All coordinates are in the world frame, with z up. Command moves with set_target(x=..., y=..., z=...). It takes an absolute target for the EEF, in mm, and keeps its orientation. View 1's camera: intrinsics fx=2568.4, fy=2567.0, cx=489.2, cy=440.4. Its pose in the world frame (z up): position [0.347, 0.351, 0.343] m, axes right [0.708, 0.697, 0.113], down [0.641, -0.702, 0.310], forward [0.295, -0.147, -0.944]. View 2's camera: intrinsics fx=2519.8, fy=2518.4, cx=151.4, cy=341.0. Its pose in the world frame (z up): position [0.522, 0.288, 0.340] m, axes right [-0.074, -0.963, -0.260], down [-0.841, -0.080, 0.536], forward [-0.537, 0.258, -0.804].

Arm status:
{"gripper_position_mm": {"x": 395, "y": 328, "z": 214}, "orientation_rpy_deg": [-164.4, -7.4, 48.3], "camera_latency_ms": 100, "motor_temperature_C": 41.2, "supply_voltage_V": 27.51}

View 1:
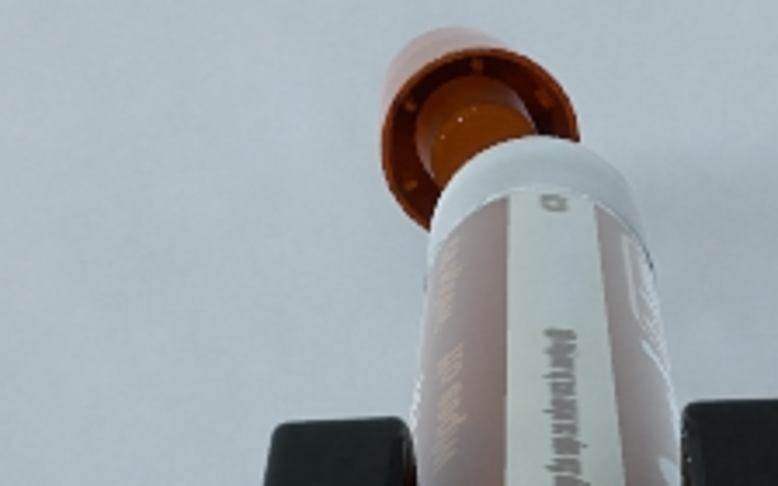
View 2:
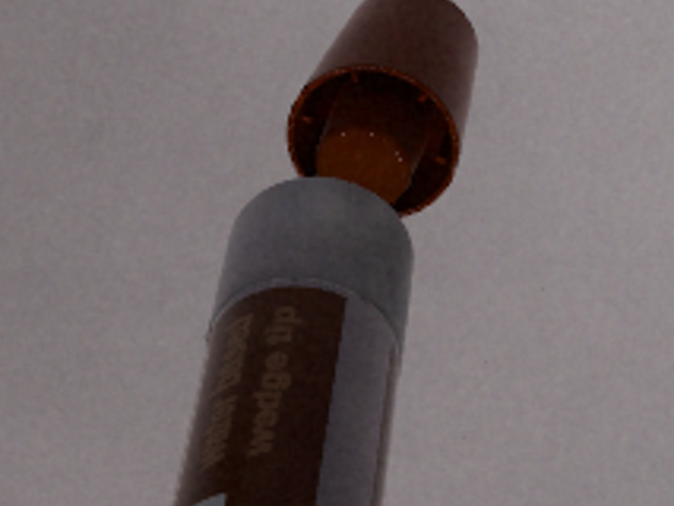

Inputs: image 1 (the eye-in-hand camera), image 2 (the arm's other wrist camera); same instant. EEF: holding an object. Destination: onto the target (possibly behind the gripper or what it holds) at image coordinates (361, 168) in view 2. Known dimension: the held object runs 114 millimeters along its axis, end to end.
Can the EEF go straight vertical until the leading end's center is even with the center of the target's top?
set_target(x=395, y=328, z=192)

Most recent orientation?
[-164.4, -7.4, 48.3]

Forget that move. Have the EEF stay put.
set_target(x=395, y=328, z=214)
